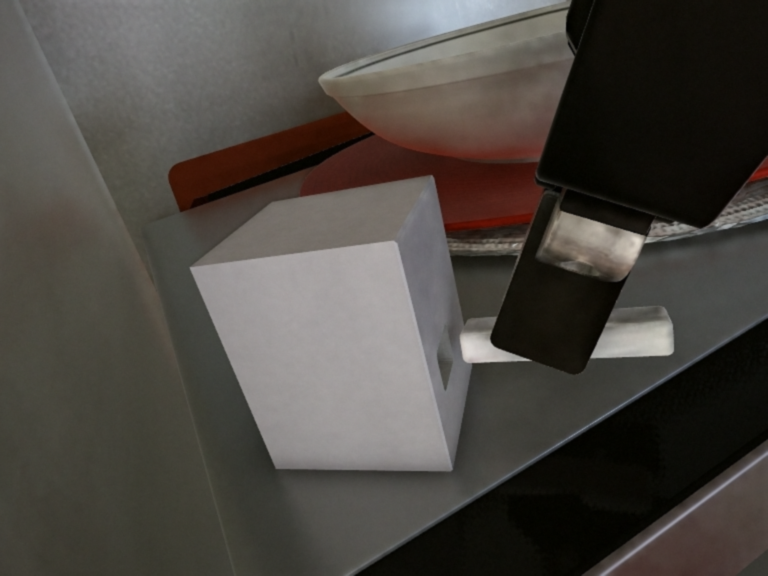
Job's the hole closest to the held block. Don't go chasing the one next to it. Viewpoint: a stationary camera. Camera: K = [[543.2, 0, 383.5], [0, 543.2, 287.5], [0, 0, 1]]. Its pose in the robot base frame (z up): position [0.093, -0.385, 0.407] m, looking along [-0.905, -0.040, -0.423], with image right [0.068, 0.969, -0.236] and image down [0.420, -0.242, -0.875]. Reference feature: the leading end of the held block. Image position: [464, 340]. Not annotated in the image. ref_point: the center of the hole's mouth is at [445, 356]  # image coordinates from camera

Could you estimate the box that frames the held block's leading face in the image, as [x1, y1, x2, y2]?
[457, 317, 470, 365]

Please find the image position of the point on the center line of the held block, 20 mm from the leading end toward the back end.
[544, 336]

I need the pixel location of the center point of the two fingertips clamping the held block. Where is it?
[539, 338]

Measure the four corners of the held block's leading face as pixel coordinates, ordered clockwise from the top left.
[466, 317], [470, 345], [462, 365], [457, 334]

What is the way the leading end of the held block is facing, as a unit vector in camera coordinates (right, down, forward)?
[-0.93, 0.09, 0.35]

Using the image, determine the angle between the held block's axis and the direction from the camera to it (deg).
77°

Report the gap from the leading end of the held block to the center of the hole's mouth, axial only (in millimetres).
5.1 mm

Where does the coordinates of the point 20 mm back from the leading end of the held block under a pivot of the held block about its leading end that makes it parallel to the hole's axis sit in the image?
[544, 335]

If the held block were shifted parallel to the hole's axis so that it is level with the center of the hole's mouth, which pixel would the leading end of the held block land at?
[445, 341]

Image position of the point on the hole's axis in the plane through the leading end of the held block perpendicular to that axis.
[465, 355]

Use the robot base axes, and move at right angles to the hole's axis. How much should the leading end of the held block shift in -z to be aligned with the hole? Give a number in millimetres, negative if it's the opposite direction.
2.8

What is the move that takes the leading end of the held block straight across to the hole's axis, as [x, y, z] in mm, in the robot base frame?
[2.7, -0.9, -2.8]

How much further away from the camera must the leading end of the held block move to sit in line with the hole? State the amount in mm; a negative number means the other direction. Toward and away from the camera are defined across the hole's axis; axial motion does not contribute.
-0.8

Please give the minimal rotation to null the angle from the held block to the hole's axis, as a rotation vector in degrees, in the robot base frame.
[0, 0, 2]

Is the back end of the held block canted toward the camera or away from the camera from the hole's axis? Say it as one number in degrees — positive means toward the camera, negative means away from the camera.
2

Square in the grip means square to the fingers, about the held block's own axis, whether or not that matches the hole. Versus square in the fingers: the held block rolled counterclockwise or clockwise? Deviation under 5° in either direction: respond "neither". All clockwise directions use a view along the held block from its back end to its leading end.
neither

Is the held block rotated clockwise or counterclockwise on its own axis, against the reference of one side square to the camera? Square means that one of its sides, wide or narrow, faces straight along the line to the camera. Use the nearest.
Counterclockwise

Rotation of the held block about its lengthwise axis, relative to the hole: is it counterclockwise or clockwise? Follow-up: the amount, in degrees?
Clockwise, 10°

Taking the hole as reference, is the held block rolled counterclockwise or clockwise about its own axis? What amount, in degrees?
Clockwise, 10°
